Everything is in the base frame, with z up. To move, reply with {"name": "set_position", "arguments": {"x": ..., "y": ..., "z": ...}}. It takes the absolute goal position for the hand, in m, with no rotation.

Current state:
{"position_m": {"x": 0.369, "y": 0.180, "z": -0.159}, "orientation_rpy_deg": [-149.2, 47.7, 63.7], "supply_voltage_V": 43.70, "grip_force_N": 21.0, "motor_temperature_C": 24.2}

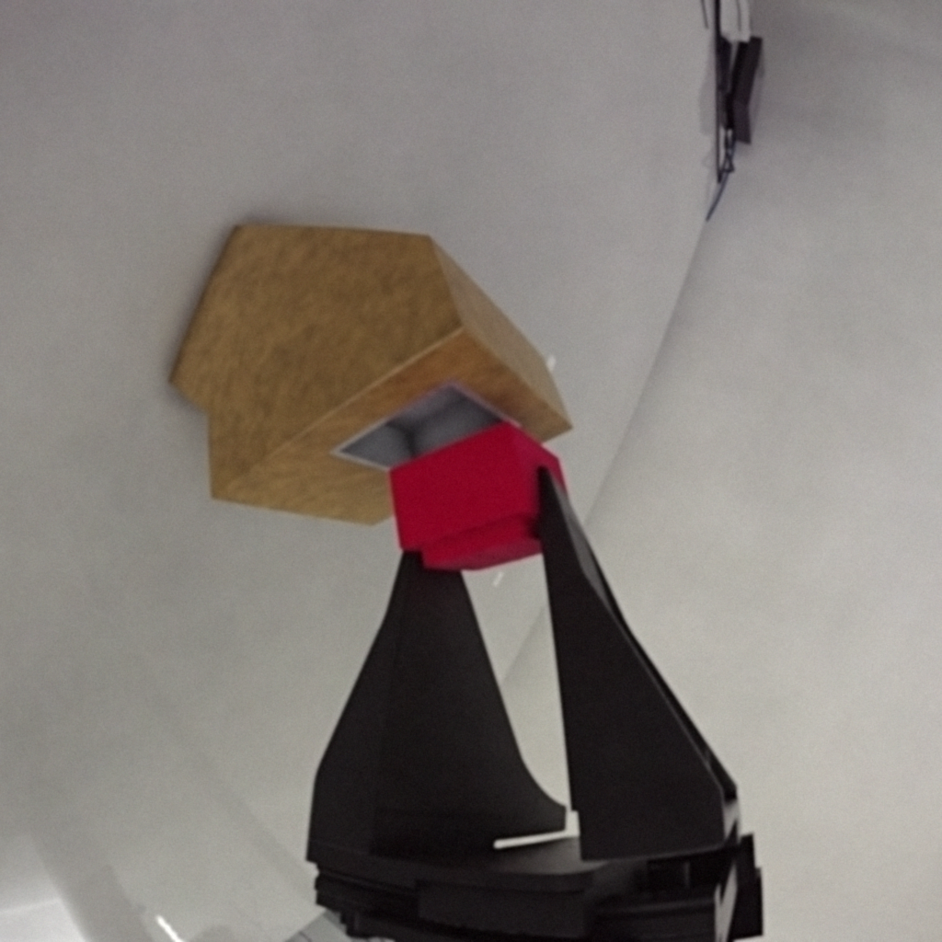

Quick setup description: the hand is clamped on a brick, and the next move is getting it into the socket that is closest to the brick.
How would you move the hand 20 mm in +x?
{"name": "set_position", "arguments": {"x": 0.389, "y": 0.180, "z": -0.159}}
